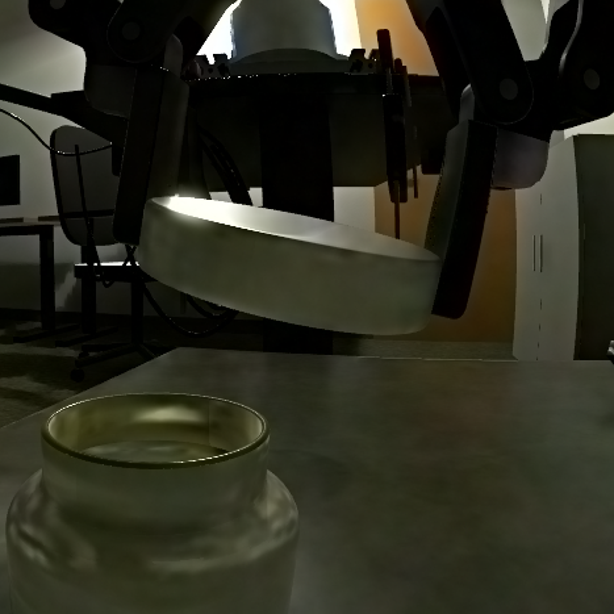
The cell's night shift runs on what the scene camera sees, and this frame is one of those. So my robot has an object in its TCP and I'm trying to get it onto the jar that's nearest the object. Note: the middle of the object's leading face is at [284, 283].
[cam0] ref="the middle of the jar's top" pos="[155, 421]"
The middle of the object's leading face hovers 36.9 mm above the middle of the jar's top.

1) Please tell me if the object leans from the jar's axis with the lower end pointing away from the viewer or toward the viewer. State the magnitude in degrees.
8.3° away
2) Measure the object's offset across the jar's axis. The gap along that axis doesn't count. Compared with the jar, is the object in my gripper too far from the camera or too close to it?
It's too close to the camera.
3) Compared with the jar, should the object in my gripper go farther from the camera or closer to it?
It should go farther from the camera.
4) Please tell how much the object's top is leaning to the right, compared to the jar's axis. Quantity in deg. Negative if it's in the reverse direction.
+10.7
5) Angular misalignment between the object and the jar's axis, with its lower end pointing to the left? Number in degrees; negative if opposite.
+10.7
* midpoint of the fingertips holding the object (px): [281, 294]
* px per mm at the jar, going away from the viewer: 1.3
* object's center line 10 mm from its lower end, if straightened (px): [283, 236]
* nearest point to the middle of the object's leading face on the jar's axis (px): [155, 279]
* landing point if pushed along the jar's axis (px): [277, 449]
